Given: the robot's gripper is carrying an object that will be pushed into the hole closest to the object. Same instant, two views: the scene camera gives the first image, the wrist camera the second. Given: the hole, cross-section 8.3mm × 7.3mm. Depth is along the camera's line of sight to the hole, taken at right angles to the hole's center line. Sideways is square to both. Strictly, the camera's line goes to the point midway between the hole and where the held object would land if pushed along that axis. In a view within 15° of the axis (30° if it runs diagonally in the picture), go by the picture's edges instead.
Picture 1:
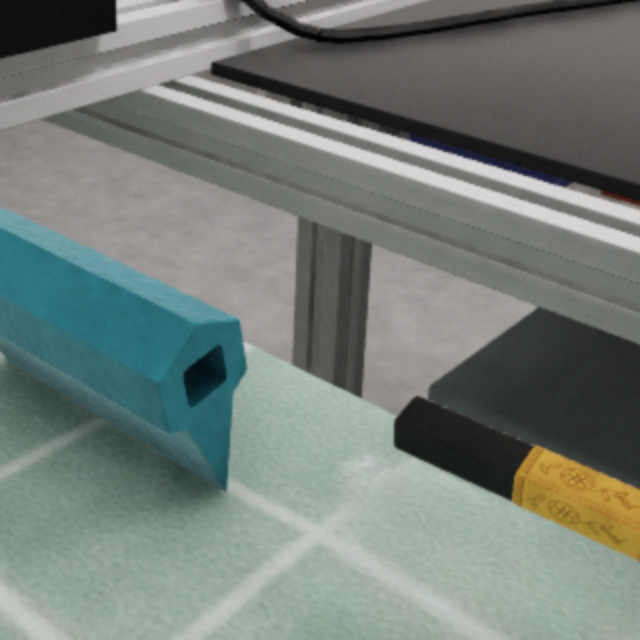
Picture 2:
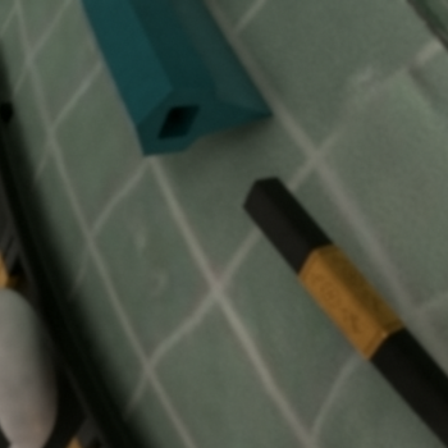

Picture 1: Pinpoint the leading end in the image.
[402, 420]
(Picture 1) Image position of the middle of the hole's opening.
[205, 376]
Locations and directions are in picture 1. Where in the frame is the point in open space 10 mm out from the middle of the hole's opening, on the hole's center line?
[255, 402]
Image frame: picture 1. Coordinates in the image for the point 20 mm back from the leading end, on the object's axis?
[538, 480]
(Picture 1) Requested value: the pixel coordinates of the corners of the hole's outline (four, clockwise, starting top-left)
[182, 372], [221, 341], [227, 379], [189, 410]
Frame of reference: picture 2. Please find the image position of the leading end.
[258, 190]
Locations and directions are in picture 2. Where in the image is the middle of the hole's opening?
[178, 122]
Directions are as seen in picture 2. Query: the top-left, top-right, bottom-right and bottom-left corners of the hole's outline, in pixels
[170, 106], [202, 104], [187, 136], [155, 140]
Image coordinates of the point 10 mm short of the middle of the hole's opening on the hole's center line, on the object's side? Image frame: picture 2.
[196, 155]
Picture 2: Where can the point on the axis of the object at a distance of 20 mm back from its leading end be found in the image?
[324, 270]
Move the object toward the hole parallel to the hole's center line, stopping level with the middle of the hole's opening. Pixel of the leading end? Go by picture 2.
[197, 85]
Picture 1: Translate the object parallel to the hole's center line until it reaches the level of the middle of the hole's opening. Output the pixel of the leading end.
[246, 343]
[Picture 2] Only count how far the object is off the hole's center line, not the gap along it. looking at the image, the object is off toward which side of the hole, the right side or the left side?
the right side
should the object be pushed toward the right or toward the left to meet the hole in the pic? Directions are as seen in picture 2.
toward the left
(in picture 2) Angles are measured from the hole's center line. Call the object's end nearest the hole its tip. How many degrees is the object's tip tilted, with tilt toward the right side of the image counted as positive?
-6.2°
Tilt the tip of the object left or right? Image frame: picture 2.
Right
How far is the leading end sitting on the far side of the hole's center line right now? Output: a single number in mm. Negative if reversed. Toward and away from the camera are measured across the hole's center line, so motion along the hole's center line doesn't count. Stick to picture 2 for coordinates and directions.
-7
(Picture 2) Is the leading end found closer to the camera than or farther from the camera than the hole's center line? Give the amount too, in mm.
7 mm closer
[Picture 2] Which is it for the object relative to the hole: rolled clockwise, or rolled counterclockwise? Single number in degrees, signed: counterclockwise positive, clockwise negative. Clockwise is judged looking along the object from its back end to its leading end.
-1.3
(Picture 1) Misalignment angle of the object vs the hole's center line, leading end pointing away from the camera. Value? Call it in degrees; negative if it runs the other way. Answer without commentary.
-6.0
